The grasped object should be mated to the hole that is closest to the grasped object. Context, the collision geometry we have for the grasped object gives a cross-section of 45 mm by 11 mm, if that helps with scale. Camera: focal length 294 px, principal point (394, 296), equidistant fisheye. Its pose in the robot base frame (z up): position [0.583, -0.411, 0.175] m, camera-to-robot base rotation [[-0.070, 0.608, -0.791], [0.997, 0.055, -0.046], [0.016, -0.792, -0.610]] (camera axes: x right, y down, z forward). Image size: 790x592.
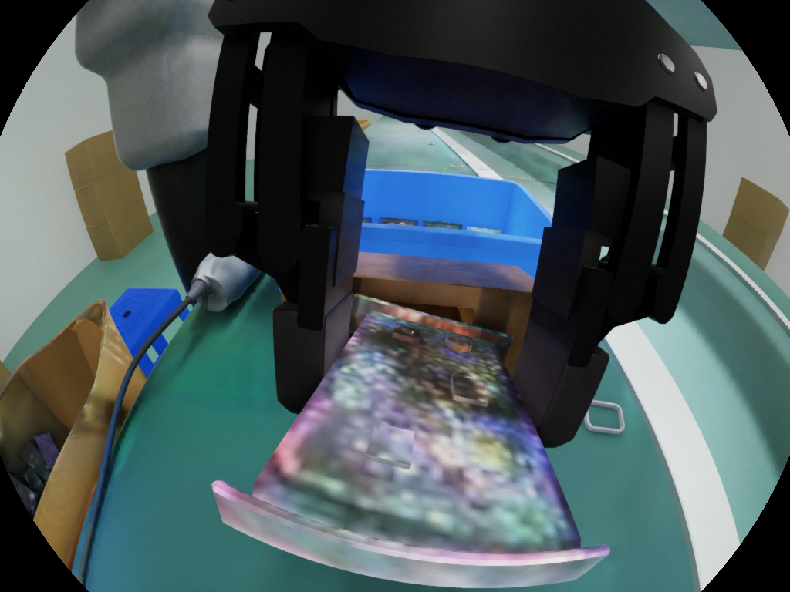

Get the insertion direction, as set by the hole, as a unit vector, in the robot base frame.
[-0.94, 0.04, -0.34]
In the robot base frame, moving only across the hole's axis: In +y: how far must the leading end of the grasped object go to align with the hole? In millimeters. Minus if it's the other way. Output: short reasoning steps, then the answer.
Move right ≈ -10.8 mm, along [0.05, 1.00, -0.03]
Move away from the camera ≈ -0.2 mm, along [0.33, -0.05, -0.94]
y: -10.8 × 1.0 + -0.2 × -0.05 = -10.8 mm
Answer: -10.8
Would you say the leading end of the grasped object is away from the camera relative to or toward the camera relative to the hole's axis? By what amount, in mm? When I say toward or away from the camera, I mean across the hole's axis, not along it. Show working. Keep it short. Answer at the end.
Leading end at (430, 333), hole at (392, 320)
Gap along the axis ≈ 5.1 mm
Pushed straight in, it lands at (430, 325)
Its miss has a component of 0.6 px away from the camera
Scale that way ≈ 3.2 px/mm
Offset = 0.6 / 3.2 = 0.2 mm
Answer: Away, 0.2 mm
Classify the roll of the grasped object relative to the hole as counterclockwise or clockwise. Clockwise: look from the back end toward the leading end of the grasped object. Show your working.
Across its leading end, its midline runs from (350, 311) to (506, 352)
Matched to the hole, that would run from (349, 324) to (509, 339)
So it's rolled about 10° clockwise
Answer: Clockwise
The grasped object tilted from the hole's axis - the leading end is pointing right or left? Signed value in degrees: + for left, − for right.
-1
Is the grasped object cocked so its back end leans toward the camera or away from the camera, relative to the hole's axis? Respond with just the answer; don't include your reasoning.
Toward
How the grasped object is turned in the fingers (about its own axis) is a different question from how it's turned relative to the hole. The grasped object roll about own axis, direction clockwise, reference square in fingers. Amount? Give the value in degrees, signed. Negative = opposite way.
+7
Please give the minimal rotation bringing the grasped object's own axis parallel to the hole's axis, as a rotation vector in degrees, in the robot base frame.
[0, 4, 1]
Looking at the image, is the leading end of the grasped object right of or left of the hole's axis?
Right
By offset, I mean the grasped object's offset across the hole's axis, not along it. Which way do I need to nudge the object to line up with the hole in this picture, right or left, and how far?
Left, 10.8 mm
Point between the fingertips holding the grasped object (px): (426, 411)
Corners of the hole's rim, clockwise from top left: (316, 294), (474, 308), (468, 345), (318, 330)
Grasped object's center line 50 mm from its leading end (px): (428, 476)
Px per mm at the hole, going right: 3.5
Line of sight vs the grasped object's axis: 21°
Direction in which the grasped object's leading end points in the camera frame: [0.11, -0.23, 0.97]
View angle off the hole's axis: 23°
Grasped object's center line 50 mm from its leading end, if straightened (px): (431, 493)
